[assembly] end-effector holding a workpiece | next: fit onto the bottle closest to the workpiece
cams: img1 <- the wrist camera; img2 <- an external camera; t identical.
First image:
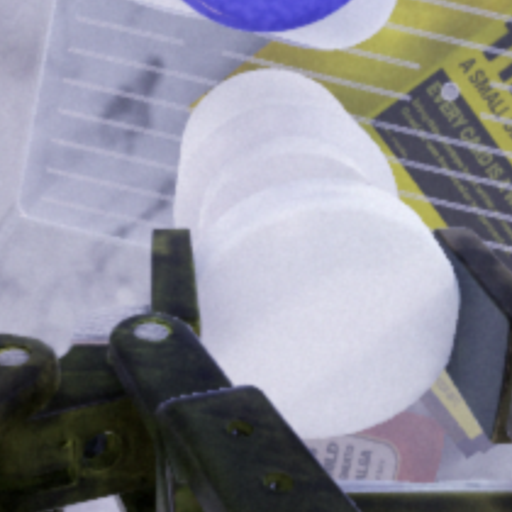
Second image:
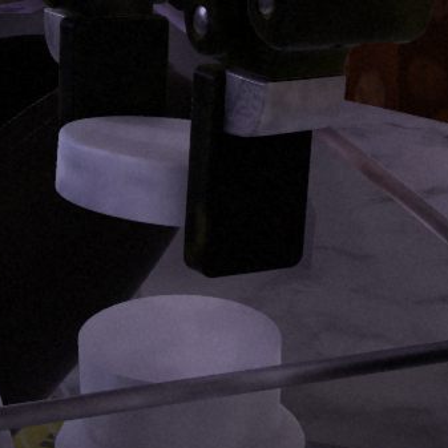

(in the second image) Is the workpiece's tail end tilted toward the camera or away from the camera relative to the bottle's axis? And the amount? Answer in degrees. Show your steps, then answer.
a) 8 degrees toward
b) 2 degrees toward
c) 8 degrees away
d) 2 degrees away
If it were straight, the workpiece would be seen about 69° from end-on
It's seen about 77° from end-on
Its tail end leans 77 - 69 = 8° away from the camera, so its leading end points toward the camera
Answer: c
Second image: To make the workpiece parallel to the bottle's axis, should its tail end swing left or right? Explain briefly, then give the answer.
Leading end at (176, 198)
10 mm back along its center line: (182, 147)
If it were straight, that would be at (176, 148)
The difference has a component of 5.5 px right
At about 5.27 px/mm, that's 5.5 / 5.27 = 1.0 mm
Its tail end leans asin(1.0 / 10) = 6° that way, so its leading end points left
Answer: left
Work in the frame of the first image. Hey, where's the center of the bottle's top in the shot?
(295, 246)
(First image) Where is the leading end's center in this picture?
(312, 296)
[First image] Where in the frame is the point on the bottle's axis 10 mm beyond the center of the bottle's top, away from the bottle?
(300, 262)
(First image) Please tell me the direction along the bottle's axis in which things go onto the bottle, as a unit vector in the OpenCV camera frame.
[0.05, -0.28, 0.96]
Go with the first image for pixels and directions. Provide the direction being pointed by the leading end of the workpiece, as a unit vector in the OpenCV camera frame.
[-0.02, -0.43, 0.90]
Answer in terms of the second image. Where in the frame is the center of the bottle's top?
(179, 336)
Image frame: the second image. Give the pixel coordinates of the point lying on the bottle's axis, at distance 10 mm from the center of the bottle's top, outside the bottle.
(179, 290)
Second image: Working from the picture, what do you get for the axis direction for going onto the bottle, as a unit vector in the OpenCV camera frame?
[0.00, 0.90, 0.43]
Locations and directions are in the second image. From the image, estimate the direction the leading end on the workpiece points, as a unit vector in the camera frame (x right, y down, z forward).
[-0.11, 0.95, 0.29]
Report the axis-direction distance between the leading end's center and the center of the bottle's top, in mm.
29.6 mm
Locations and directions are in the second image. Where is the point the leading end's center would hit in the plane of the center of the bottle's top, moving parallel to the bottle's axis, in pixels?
(177, 336)
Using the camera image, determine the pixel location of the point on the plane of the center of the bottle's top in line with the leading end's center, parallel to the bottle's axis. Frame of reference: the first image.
(296, 244)
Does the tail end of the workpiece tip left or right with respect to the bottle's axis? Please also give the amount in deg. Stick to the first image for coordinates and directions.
right, 1 degree
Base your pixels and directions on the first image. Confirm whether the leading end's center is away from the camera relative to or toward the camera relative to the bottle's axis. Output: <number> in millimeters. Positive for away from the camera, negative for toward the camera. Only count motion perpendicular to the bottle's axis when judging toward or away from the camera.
-0.4
